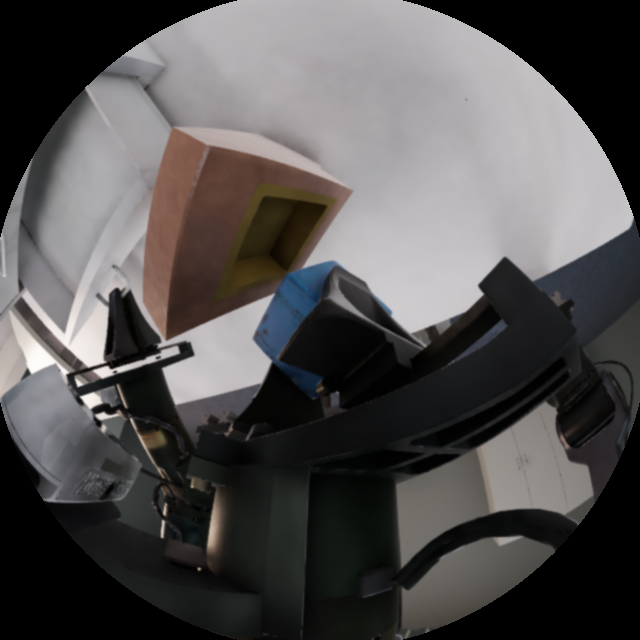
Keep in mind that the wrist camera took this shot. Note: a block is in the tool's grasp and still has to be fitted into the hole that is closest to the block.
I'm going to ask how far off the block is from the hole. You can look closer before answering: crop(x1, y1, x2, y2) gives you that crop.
crop(140, 140, 420, 420)
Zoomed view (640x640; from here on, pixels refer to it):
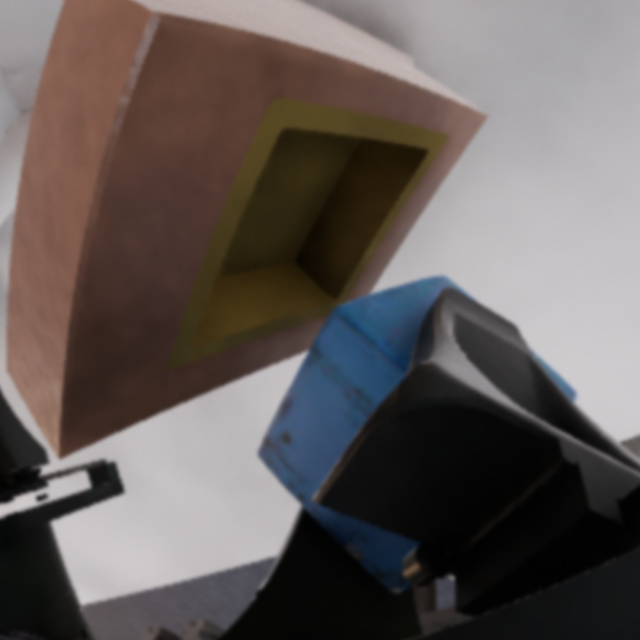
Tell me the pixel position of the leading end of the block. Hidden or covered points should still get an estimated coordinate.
(351, 358)
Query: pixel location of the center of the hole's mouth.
(316, 236)
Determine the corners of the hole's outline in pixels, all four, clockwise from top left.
(283, 126), (430, 149), (335, 301), (190, 348)
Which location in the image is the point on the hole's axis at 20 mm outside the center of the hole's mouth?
(376, 291)
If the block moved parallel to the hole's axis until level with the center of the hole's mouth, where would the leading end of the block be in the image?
(300, 308)
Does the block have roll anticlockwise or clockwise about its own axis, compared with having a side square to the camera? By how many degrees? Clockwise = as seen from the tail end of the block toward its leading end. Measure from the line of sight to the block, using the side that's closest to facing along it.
anticlockwise, 35 degrees
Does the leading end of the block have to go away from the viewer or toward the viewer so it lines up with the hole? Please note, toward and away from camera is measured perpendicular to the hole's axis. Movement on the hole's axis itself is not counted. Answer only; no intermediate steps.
toward
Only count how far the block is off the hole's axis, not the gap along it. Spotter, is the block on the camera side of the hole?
No
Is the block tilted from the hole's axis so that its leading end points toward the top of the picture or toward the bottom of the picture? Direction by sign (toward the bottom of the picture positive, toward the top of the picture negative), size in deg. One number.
1
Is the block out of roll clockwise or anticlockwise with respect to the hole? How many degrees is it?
0 degrees
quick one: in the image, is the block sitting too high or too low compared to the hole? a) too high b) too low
b
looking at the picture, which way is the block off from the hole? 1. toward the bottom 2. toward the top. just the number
1
